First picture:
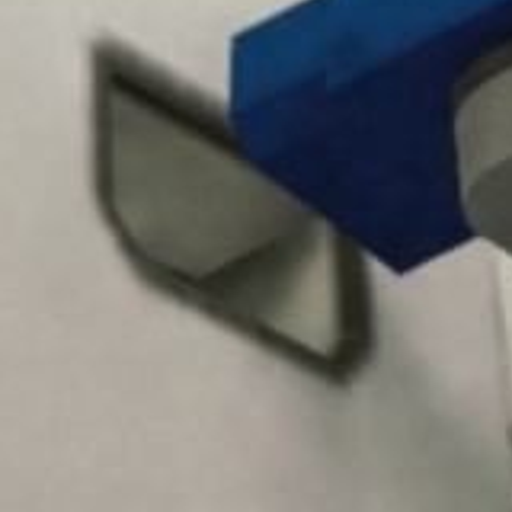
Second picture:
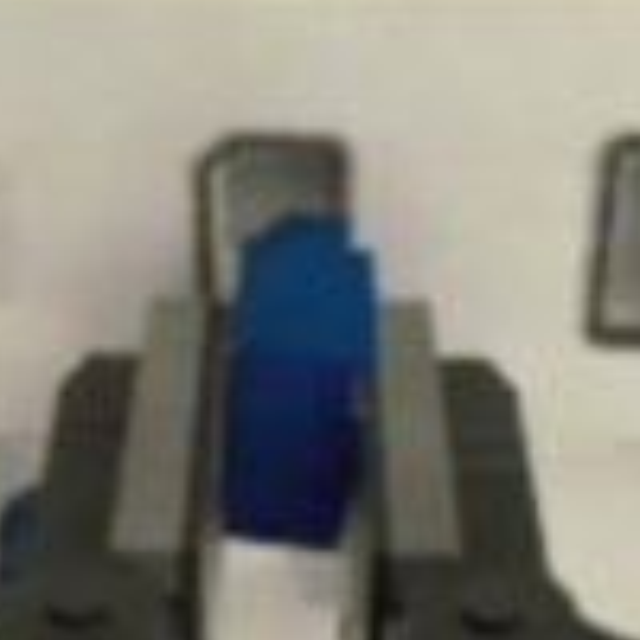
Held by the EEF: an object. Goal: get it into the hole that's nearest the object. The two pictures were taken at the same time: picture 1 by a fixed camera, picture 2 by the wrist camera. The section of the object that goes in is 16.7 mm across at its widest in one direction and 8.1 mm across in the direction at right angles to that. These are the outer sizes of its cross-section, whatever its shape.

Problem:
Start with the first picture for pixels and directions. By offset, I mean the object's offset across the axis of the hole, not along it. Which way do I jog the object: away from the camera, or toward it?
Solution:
toward

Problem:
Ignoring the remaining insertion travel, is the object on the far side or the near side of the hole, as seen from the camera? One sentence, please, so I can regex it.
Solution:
It is on the far side.

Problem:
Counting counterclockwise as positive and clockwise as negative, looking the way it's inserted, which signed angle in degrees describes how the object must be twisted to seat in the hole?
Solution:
8°

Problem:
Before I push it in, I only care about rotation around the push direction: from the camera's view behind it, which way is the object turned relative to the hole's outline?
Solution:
Clockwise

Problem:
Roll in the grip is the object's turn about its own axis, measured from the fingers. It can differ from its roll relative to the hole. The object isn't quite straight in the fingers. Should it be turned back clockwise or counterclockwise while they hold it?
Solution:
It should be turned back counterclockwise, 8 degrees.

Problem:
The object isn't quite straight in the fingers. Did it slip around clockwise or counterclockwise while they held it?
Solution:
It slipped around clockwise, 8 degrees.

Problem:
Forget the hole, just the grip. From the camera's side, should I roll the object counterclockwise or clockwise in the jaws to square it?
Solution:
counterclockwise
